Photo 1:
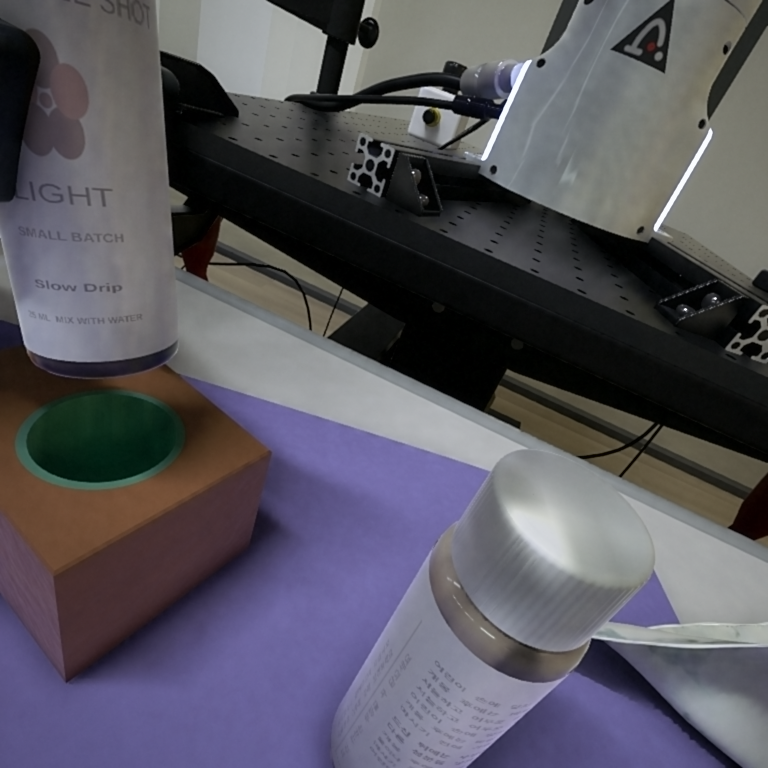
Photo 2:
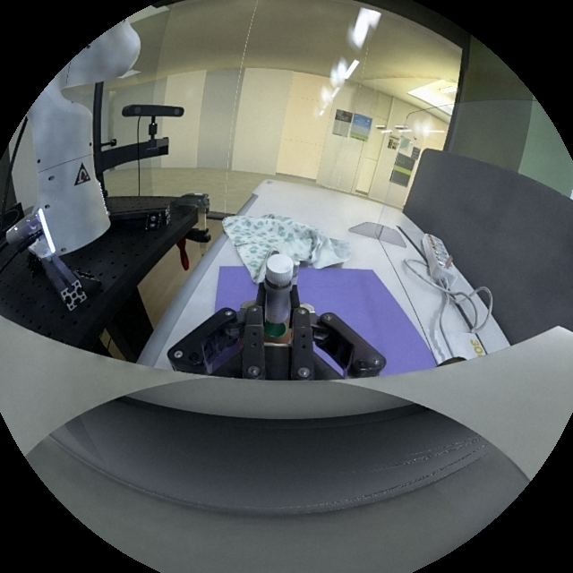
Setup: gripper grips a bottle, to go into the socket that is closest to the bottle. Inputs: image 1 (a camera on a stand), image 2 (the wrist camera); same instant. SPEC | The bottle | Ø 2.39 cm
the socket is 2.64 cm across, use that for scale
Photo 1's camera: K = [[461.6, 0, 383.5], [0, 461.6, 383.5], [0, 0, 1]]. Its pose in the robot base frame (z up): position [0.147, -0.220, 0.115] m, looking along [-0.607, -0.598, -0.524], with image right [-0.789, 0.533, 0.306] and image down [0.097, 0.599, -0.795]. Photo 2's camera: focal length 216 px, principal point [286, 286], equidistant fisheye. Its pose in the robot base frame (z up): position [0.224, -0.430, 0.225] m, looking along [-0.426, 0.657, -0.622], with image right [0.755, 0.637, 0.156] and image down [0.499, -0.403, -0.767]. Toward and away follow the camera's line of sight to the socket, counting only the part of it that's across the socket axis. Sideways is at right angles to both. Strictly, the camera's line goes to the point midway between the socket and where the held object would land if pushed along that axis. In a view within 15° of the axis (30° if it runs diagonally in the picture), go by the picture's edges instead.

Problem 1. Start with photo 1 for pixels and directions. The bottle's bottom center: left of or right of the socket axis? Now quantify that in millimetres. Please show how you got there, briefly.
Bottom at [109, 354], socket at [107, 433]
Gap along the axis ≈ 20.0 mm
Pushed straight in, it lands at [110, 434]
Its miss has a component of 3.2 px right
Scale that way ≈ 5.65 px/mm
Offset = 3.2 / 5.65 = 0.6 mm
=> right, 0.6 mm
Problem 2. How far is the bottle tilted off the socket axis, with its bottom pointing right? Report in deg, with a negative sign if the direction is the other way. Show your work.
Bottom at [109, 354]
50 mm back along its center line: [62, 18]
If it were straight, that would be at [107, 28]
The difference has a component of 50.5 px left
At about 9.49 px/mm, that's 50.5 / 9.49 = 5.3 mm
Its rear end leans asin(5.3 / 50) = 6° that way, so its bottom points right
=> 6
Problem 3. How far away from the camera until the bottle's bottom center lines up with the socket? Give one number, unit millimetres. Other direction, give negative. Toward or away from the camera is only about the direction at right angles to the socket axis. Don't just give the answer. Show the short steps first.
Photo 1: bottom at [109, 354], socket at [107, 433]
Photo 2: bottom at [276, 315], socket at [274, 327]
Let g be the gap along the axis, d the offset away from photo 1's camera, and s the offset to the right in photo 1
s ≈ 0.6 mm
In photo 1 it looks 14.5 mm out along the axis: 0.74 g + 0.68 d = 14.5
In photo 2 it looks 13.4 mm out along the axis: 0.65 g - 0.56 d + 0.52 s = 13.4
Solving: g = 19.9 mm, d = -0.3 mm
=> 0.3
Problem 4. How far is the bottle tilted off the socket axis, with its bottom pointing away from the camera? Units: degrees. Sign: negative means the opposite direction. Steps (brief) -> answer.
If it were straight, the bottle would be seen about 56° from end-on
It's seen about 68° from end-on
Its rear end leans 68 - 56 = 12° away from the camera, so its bottom points towards the camera
=> -12
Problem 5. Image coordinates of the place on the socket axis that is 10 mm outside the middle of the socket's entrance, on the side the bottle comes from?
[106, 396]
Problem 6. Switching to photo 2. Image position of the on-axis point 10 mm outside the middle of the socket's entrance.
[275, 321]
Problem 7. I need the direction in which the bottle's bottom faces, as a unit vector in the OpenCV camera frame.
[-0.07, 0.62, 0.78]
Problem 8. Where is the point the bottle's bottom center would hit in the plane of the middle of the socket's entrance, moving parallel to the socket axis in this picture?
[274, 327]
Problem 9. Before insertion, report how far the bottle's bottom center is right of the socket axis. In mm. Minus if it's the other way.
-0.2
